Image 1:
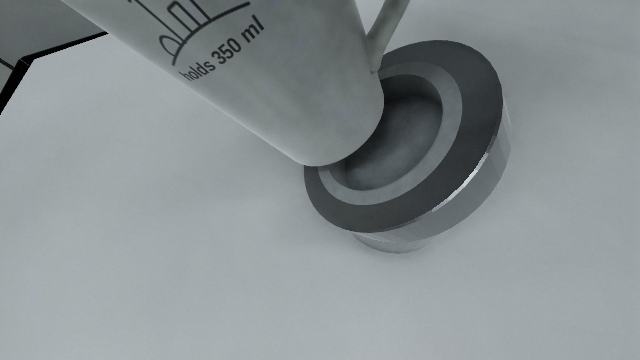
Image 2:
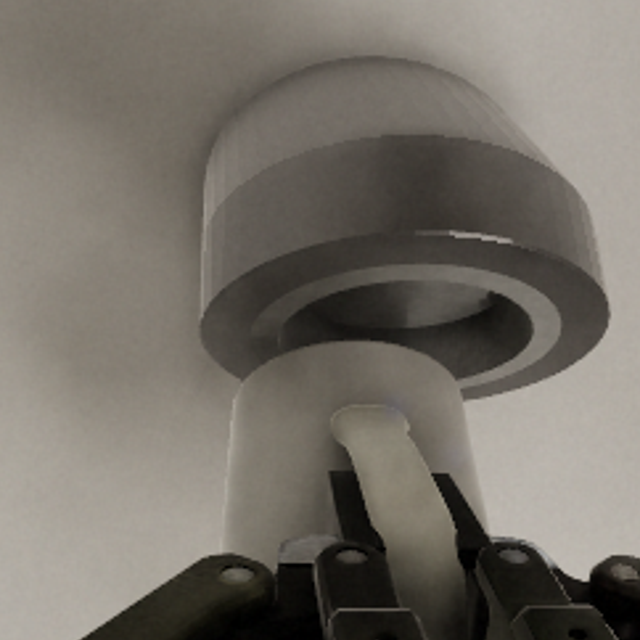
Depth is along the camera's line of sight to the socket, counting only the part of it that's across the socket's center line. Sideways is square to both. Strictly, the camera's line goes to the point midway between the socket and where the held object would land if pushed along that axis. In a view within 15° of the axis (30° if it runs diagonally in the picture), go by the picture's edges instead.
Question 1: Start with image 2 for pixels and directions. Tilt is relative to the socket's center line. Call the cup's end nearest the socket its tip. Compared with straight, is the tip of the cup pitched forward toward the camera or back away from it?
The tip is pitched back away from the camera.
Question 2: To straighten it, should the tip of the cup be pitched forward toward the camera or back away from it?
The tip should be pitched forward toward the camera.
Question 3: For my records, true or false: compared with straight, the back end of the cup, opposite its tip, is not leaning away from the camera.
True
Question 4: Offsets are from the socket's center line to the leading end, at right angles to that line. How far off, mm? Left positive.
18.4 mm
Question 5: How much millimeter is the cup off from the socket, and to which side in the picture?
18.4 mm to the left
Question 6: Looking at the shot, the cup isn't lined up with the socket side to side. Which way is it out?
Left
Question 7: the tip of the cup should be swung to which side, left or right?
right
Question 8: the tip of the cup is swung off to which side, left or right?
left
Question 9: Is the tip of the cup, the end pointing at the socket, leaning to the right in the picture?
No
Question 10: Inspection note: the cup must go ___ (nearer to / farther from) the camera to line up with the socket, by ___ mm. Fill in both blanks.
Nearer to, 20.7 mm
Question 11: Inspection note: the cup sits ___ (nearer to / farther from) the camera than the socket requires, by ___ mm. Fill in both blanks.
Farther from, 20.7 mm
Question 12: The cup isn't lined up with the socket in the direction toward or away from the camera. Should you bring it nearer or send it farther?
Nearer
